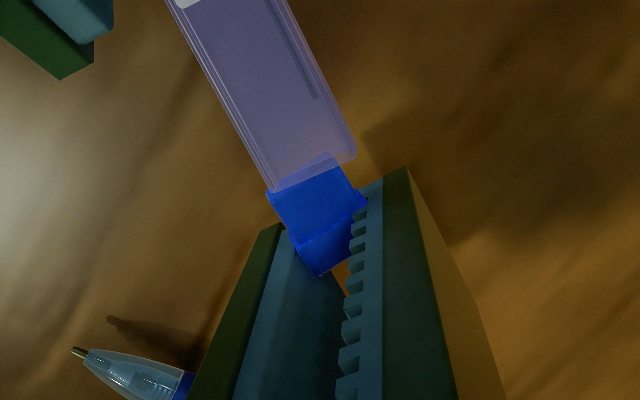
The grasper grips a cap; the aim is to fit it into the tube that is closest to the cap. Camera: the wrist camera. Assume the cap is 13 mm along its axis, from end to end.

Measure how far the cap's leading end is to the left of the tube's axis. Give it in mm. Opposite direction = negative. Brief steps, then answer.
Leading end at x=298, y=175, tube at x=314, y=169
Gap along the axis ≈ 0.9 mm
Pushed straight in, it lands at x=295, y=169
Its miss has a component of 16.9 px to the left
Scale that way ≈ 8.67 px/mm
Offset = 16.9 / 8.67 = 1.9 mm
Answer: 1.9
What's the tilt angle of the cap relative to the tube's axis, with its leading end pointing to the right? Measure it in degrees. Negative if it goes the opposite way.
-4
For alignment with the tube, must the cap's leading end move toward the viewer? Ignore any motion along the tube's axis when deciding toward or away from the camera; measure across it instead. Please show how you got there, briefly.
Leading end at x=298, y=175, tube at x=314, y=169
Gap along the axis ≈ 0.9 mm
Pushed straight in, it lands at x=295, y=169
Its miss has a component of 9.1 px away from the viewer
Scale that way ≈ 2.41 px/mm
Offset = 9.1 / 2.41 = 3.8 mm
Answer: yes
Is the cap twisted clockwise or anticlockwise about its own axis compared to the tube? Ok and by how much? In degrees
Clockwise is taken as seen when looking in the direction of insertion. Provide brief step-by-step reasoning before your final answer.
Across its leading end, its midline runs from x=265, y=196 to x=331, y=153
Matched to the tube, that would run from x=264, y=190 to x=333, y=159
So it's rolled about 18° clockwise
Answer: clockwise, 18 deg
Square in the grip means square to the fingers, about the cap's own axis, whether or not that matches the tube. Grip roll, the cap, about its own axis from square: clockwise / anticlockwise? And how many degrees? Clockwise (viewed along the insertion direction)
clockwise, 18 deg
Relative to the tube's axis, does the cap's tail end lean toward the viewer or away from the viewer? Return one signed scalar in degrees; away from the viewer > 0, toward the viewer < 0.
13
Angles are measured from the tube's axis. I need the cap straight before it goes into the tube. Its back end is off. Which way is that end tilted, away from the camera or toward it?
Away from the camera.
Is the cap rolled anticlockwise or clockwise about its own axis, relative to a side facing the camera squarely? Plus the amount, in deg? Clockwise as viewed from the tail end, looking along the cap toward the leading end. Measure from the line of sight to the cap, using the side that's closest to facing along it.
0 deg
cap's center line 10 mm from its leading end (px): x=336, y=233
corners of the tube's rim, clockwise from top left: x=280, y=179, x=353, y=147, x=352, y=158, x=275, y=191
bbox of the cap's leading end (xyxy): [262, 148, 336, 203]
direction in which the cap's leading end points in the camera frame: [-0.46, -0.71, -0.53]
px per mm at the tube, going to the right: 8.9
